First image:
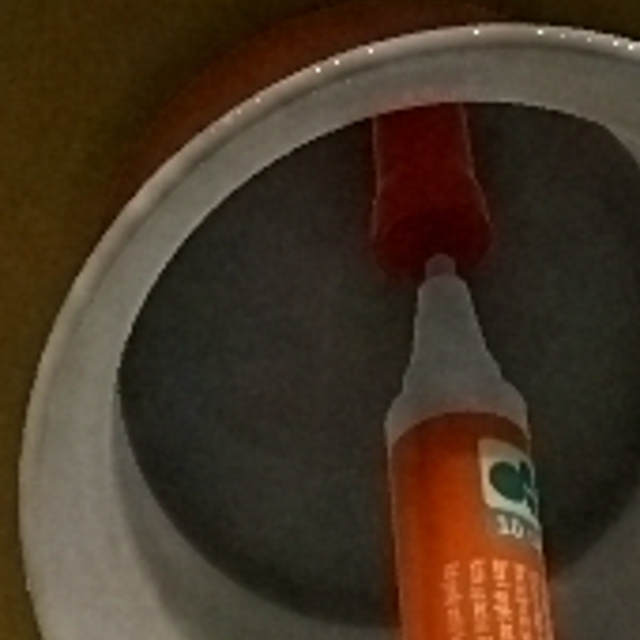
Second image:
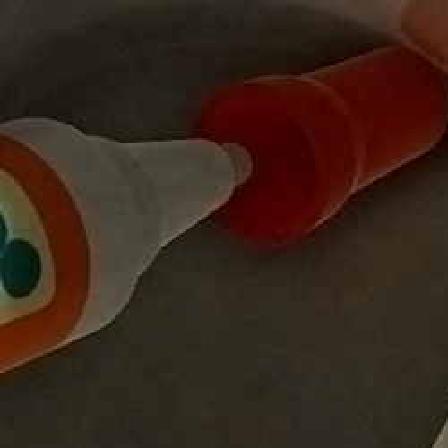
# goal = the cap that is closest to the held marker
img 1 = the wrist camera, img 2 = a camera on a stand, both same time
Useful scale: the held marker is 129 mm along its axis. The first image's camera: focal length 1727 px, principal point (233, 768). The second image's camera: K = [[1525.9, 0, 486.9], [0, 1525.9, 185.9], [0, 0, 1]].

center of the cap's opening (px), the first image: (432, 243)
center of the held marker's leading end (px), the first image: (439, 260)
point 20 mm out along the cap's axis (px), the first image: (445, 372)
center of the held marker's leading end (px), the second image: (239, 161)
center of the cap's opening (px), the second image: (257, 165)
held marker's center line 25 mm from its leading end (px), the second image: (48, 228)
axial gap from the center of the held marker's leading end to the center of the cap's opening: 4 mm
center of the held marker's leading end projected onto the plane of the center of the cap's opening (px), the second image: (267, 149)
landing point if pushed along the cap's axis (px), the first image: (436, 233)
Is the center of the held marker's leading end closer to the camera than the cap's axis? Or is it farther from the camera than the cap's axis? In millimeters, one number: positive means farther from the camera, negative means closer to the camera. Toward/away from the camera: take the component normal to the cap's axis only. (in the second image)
-2
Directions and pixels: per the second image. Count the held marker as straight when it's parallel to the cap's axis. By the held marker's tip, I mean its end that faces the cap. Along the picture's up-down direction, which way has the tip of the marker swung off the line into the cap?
Downward
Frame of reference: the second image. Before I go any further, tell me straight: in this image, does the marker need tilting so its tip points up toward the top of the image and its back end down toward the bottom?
Yes
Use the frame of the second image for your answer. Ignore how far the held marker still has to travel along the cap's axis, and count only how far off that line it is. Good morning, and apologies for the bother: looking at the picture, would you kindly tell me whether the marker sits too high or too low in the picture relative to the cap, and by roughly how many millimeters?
Too high, by 1 mm
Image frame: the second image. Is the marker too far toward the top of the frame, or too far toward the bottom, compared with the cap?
Too far toward the top
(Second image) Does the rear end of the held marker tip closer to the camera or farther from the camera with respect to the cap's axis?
closer
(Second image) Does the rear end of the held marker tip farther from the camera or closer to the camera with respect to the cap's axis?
closer
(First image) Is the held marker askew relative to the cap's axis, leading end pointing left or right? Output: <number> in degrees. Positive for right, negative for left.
0
